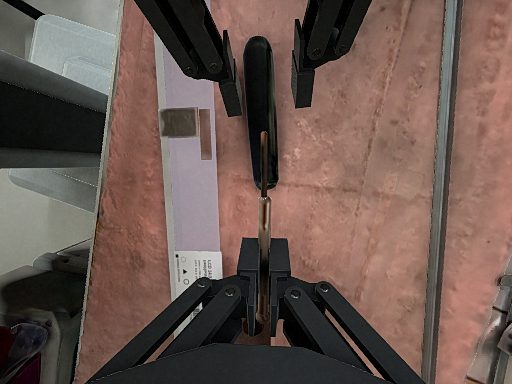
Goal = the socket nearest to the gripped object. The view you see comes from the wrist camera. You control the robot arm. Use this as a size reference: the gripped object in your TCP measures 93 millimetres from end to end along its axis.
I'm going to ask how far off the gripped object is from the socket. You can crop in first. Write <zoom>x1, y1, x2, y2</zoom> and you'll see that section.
<zoom>220, 250, 320, 350</zoom>
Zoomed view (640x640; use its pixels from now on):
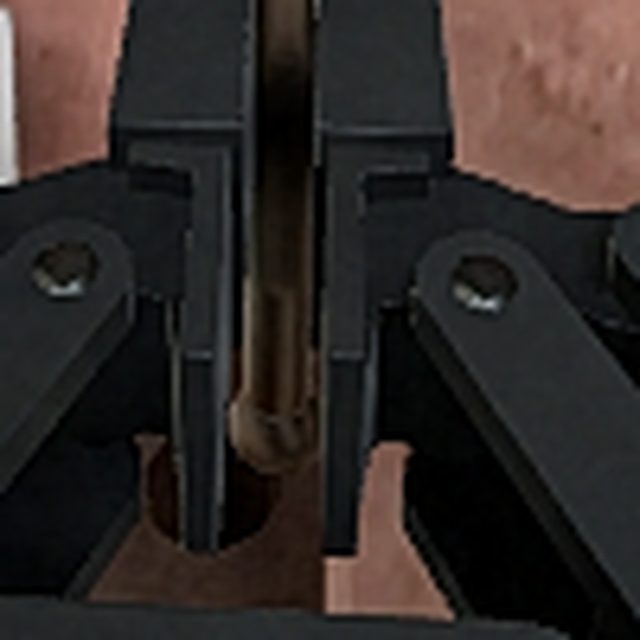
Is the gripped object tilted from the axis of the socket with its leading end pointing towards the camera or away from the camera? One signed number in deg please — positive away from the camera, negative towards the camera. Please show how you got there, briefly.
If it were straight, the gripped object would be seen about 39° from end-on
It's seen about 36° from end-on
Its back end leans 39 - 36 = 3° towards the camera, so its leading end points away from the camera
Answer: 3
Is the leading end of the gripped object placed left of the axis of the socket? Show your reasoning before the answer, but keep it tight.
Leading end at [279, 433], socket at [211, 483]
Gap along the axis ≈ 5.7 mm
Pushed straight in, it lands at [284, 484]
Its miss has a component of 72.3 px right
Scale that way ≈ 12.32 px/mm
Offset = 72.3 / 12.32 = 5.9 mm
Answer: No
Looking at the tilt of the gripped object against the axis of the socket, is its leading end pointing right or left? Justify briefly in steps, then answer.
Leading end at [279, 433]
30 mm back along its center line: [282, 149]
If it were straight, that would be at [252, 134]
The difference has a component of 27.6 px right
At about 13.99 px/mm, that's 27.6 / 13.99 = 2.0 mm
Its back end leans asin(2.0 / 30) = 4° that way, so its leading end points left
Answer: Left
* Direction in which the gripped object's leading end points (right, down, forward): [0.01, 0.90, 0.43]
